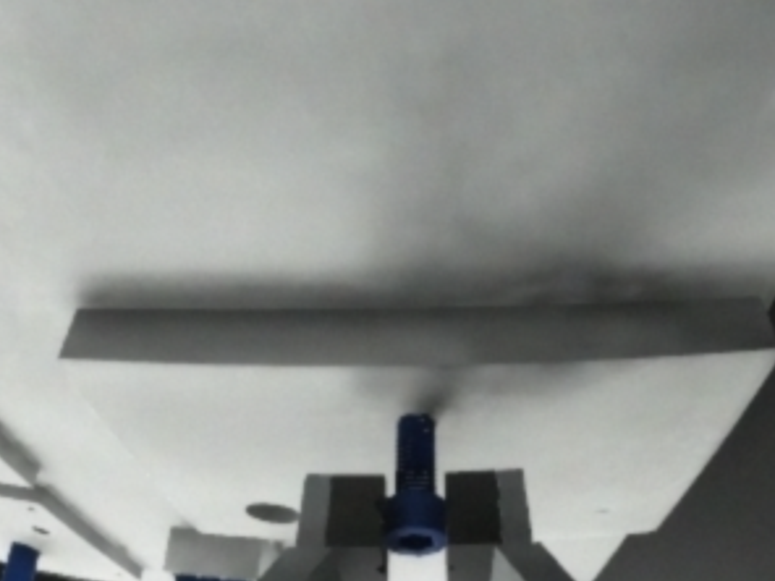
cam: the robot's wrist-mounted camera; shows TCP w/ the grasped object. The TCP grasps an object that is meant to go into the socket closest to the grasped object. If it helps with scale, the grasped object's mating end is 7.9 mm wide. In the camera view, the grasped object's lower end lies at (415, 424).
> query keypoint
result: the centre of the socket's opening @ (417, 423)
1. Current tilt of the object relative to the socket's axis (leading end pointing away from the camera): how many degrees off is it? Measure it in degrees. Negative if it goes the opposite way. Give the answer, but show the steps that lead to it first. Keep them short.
Leading end at (415, 424)
20 mm back along its center line: (415, 506)
If it were straight, that would be at (413, 513)
The difference has a component of 5.7 px nearer to the camera
At about 1.81 px/mm, that's 5.7 / 1.81 = 3.1 mm
Its back end leans asin(3.1 / 20) = 9° that way, so its leading end points further from the camera
Answer: 9
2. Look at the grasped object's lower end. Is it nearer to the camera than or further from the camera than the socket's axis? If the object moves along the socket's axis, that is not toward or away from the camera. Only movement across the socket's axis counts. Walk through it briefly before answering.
Leading end at (415, 424), socket at (417, 423)
Gap along the axis ≈ 1.5 mm
Pushed straight in, it lands at (415, 417)
Its miss has a component of 5.6 px nearer to the camera
Scale that way ≈ 2.24 px/mm
Offset = 5.6 / 2.24 = 2.5 mm
Answer: Nearer
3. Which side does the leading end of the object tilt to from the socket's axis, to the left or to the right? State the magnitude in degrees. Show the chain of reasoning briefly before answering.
Leading end at (415, 424)
20 mm back along its center line: (415, 506)
If it were straight, that would be at (413, 513)
The difference has a component of 1.6 px to the right
At about 5.25 px/mm, that's 1.6 / 5.25 = 0.3 mm
Its back end leans asin(0.3 / 20) = 1° that way, so its leading end points to the left
Answer: 1° left
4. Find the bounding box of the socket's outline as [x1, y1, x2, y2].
[397, 413, 438, 432]
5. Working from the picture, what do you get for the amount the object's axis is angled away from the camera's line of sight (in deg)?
53
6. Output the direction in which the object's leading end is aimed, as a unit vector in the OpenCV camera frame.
[0.02, -0.60, 0.80]
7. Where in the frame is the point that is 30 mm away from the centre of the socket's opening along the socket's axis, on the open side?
(415, 558)
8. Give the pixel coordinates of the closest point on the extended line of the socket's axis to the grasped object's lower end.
(417, 429)
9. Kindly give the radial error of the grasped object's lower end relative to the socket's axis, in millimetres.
2.5
